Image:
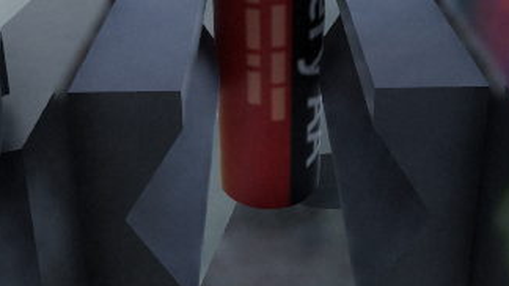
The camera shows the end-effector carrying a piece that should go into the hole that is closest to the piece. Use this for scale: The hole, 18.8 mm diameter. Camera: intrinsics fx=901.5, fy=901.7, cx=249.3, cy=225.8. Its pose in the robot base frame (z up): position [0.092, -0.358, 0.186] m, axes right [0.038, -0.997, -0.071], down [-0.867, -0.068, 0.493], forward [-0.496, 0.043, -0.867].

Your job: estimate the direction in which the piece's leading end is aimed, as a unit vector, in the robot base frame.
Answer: [-0.99, -0.05, -0.11]
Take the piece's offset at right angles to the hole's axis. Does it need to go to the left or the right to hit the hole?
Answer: right
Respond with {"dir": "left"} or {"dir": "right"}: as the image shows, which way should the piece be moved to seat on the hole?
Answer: {"dir": "right"}
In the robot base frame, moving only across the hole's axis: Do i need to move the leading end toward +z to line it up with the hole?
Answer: no
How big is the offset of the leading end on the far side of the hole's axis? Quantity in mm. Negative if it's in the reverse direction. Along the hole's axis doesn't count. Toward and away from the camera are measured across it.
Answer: -5
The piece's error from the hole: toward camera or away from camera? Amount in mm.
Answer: Toward camera, 5 mm.
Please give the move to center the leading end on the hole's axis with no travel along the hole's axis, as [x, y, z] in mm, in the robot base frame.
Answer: [1.3, -10.0, -5.8]
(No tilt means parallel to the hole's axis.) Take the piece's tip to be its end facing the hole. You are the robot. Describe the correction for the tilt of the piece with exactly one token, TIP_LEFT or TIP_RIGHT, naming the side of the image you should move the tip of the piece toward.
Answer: TIP_RIGHT
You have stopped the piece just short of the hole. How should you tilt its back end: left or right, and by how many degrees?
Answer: Left, 4.5°
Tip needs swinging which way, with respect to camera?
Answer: Toward the camera.
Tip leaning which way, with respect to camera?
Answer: Away from the camera.
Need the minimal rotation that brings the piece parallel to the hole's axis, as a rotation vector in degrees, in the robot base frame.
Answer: [-1, 6, 5]
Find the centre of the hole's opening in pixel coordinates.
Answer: (339,178)
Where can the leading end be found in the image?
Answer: (269,190)
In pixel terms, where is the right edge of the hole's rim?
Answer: (403,174)
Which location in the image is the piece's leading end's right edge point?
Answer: (316,190)
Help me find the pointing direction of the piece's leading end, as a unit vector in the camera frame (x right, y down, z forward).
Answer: [0.02, 0.81, 0.58]
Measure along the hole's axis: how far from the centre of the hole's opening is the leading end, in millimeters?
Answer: 2 mm
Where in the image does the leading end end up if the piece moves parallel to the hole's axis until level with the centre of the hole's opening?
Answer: (270,200)
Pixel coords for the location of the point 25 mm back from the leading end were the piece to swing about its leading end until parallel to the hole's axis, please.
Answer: (253,20)
